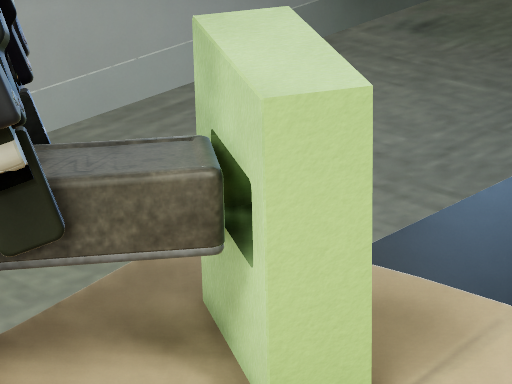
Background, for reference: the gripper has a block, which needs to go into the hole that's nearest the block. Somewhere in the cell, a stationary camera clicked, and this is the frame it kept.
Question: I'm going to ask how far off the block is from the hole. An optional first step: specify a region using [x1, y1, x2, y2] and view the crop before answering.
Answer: [0, 40, 310, 350]
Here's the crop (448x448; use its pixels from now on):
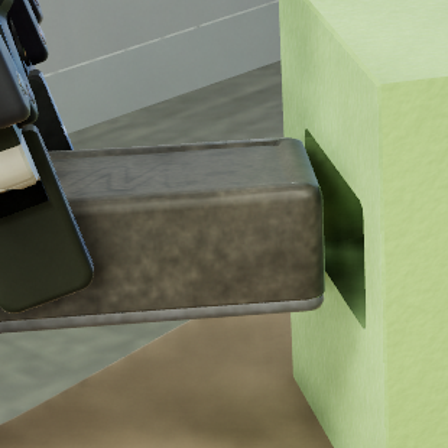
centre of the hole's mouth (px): (334, 226)
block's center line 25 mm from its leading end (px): (208, 227)
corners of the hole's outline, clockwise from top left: (304, 124), (363, 204), (366, 334), (308, 245)
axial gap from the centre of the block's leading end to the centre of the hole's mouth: 4.1 mm
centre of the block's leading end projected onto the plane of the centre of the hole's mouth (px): (333, 218)
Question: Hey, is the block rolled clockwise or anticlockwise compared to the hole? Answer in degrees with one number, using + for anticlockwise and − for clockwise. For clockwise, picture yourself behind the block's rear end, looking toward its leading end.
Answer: 7
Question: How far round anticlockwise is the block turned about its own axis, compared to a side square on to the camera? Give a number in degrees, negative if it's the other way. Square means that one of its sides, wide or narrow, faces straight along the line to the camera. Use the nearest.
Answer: -16
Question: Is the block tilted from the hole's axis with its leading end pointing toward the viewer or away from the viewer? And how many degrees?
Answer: 8° toward
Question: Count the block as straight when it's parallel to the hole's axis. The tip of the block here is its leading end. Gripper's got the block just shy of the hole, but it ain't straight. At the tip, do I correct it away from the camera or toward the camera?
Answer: Away
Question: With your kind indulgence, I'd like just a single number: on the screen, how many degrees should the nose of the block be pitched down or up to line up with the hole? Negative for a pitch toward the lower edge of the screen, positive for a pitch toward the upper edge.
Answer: +4°
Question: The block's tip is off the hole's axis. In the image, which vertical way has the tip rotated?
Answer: Down
